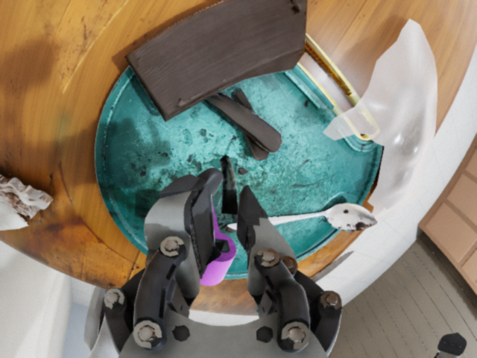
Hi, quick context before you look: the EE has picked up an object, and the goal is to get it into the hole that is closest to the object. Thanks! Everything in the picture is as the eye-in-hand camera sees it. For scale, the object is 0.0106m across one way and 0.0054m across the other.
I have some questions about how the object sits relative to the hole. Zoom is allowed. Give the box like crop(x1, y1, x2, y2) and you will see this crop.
crop(190, 130, 320, 260)
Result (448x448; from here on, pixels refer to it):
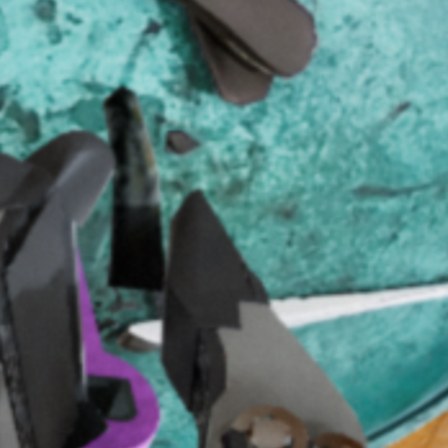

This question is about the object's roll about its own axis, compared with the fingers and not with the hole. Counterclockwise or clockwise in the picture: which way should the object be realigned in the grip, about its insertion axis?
counterclockwise
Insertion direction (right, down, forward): [-0.32, 0.84, 0.44]
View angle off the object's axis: 47°
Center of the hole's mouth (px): [91, 396]

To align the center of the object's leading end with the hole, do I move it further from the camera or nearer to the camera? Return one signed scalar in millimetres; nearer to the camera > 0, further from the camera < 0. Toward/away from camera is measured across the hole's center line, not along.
0.5

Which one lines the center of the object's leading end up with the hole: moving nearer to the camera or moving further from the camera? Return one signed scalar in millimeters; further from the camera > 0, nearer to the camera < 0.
-0.5
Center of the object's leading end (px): [136, 283]
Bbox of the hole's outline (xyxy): [52, 375, 129, 417]

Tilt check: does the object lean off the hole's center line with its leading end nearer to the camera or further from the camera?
Further

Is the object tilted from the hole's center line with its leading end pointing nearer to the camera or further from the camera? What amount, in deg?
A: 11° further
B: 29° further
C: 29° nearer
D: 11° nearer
A
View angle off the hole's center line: 45°

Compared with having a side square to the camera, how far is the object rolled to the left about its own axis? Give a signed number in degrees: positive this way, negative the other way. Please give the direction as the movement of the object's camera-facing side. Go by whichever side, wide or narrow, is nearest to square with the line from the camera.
9

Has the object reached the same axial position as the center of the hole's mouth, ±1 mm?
No
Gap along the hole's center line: 30.4 mm
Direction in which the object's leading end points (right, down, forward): [0.02, 0.82, 0.57]

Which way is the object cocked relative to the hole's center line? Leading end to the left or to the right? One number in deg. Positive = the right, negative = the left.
18

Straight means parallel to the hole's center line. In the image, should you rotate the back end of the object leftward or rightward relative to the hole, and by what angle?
Rightward, 18°

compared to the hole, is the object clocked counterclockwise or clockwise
clockwise

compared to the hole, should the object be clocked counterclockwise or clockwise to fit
counterclockwise
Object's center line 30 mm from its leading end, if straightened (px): [193, 141]
